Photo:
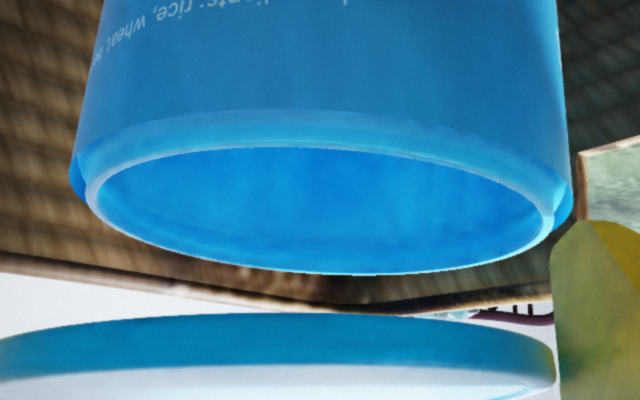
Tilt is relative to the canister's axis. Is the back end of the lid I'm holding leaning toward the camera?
Yes.
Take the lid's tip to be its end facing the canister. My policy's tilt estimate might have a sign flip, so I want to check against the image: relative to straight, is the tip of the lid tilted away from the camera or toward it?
The tip is tilted away from the camera.
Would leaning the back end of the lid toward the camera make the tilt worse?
Yes
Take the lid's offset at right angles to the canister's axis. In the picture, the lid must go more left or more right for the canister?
More right
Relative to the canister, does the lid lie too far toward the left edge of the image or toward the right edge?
It lies too far toward the left edge.
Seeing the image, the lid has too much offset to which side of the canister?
The left
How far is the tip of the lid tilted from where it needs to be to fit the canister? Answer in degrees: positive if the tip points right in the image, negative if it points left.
-4°
